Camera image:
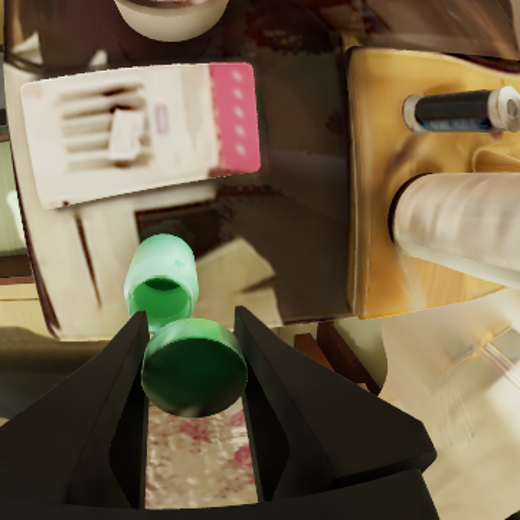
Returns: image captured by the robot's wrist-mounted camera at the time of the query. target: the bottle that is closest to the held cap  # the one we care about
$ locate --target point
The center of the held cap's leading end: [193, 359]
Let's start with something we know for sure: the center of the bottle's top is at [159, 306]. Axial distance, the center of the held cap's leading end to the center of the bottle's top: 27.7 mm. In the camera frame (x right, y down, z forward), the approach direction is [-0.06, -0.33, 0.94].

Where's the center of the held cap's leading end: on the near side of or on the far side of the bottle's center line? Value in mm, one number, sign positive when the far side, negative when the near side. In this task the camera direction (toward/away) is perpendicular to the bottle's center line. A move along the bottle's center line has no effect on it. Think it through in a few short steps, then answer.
Leading end at [193, 359], bottle at [159, 306]
Gap along the axis ≈ 27.7 mm
Pushed straight on, it lands at [189, 315]
Its miss has a component of 9.0 px to the far side
Scale that way ≈ 2.42 px/mm
Offset = 9.0 / 2.42 = 3.7 mm
=> 3.7
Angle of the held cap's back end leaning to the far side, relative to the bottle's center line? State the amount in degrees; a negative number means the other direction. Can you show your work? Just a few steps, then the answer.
Leading end at [193, 359]
10 mm back along its center line: [194, 380]
If it were straight, that would be at [194, 380]
The difference has a component of 0.3 px to the far side
At about 2.77 px/mm, that's 0.3 / 2.77 = 0.1 mm
Its back end leans asin(0.1 / 10) = 1° that way, so its leading end points to the near side
=> 1
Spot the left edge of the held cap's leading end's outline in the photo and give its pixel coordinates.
[143, 358]
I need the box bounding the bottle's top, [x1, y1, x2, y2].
[125, 274, 193, 335]
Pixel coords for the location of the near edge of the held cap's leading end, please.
[194, 316]
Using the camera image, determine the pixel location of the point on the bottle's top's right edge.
[194, 306]
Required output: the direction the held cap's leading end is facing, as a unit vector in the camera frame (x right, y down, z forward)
[-0.06, -0.34, 0.94]
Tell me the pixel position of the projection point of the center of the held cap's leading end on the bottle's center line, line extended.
[155, 348]
